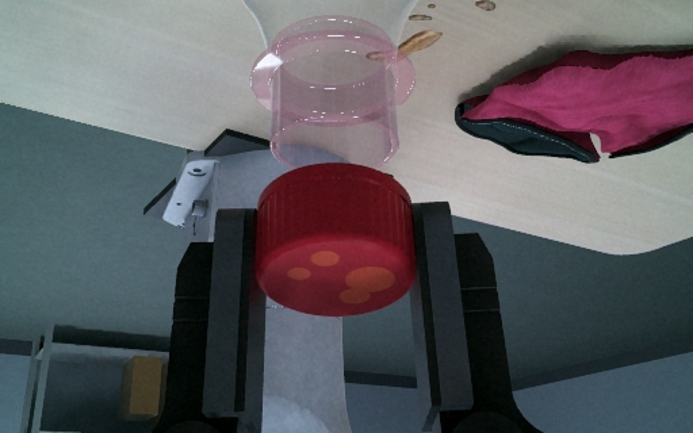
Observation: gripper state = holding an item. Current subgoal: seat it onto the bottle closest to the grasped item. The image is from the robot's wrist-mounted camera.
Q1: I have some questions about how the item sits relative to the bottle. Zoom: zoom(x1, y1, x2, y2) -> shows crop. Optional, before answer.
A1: zoom(220, 50, 500, 330)
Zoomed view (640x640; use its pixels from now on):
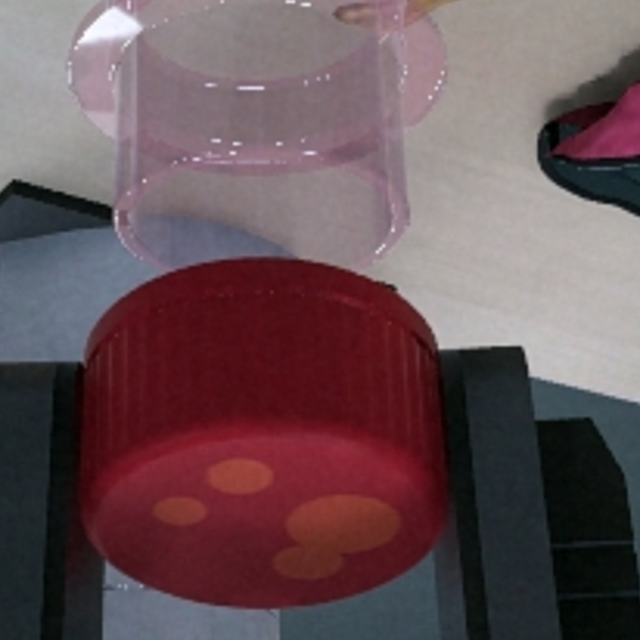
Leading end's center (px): (262, 366)
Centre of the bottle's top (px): (261, 227)
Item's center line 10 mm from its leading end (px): (262, 468)
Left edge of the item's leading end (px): (84, 367)
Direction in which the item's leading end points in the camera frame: [-0.01, -0.82, 0.57]
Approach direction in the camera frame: [-0.01, -0.92, 0.38]
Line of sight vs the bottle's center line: 62°
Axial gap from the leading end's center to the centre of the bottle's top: 11.4 mm
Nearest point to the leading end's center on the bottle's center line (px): (262, 351)
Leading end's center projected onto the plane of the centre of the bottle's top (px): (261, 245)
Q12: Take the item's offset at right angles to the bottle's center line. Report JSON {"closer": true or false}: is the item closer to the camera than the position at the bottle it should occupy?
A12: {"closer": false}
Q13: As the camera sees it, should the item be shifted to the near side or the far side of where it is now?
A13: the near side
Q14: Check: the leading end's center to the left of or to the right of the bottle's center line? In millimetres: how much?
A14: 0.1 mm left
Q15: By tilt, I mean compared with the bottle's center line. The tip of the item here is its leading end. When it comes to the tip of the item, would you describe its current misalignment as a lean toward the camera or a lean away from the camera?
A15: Away
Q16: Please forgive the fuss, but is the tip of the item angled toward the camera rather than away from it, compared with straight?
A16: No
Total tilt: 13°
